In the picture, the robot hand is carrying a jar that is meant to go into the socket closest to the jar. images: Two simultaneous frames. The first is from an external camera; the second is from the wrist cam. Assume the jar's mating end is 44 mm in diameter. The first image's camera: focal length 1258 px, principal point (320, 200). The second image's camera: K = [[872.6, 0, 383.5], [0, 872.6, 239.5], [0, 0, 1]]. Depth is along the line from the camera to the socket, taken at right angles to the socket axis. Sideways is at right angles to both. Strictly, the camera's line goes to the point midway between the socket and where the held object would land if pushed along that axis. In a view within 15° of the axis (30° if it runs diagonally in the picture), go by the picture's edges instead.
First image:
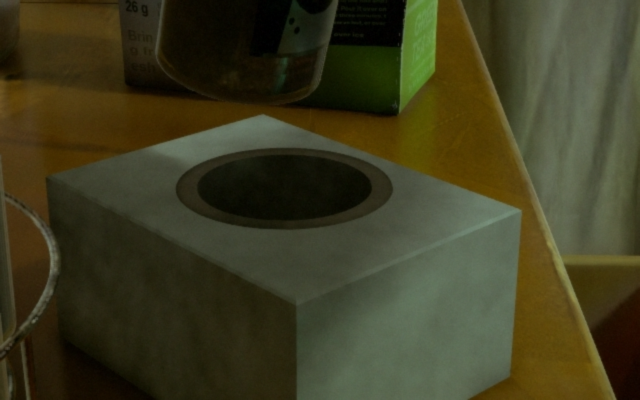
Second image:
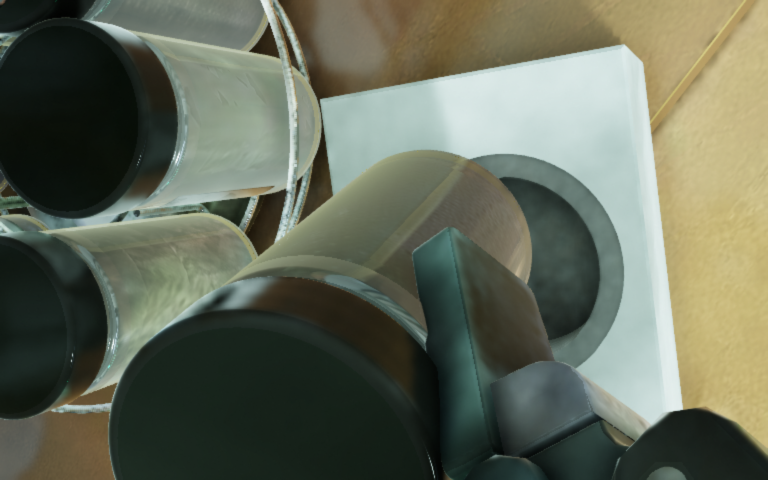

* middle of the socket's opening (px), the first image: (284, 185)
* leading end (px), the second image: (432, 246)
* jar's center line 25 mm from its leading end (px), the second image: (402, 287)
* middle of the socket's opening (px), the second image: (503, 272)
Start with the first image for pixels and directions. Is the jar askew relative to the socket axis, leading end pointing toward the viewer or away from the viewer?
away
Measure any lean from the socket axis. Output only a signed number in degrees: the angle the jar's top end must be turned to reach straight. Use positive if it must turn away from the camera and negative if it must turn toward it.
8
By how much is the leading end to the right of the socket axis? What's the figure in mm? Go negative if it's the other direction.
-12.1
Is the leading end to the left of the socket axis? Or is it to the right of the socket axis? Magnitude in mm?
12.1 mm left
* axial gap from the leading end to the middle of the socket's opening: 31.5 mm
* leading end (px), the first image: (237, 69)
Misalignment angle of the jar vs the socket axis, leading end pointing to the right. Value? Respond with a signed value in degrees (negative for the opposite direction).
-11
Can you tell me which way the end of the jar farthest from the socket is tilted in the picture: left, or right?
Right
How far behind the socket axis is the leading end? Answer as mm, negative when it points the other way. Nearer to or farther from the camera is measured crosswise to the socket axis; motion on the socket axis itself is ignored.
3.7
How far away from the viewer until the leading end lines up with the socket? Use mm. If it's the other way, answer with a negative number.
-3.7
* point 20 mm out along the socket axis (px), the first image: (284, 115)
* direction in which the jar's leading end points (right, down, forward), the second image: [0.28, -0.31, 0.91]
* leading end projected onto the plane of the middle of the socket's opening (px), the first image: (239, 181)
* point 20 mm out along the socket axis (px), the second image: (482, 283)
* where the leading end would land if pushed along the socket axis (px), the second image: (471, 232)
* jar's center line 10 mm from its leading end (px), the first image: (243, 34)
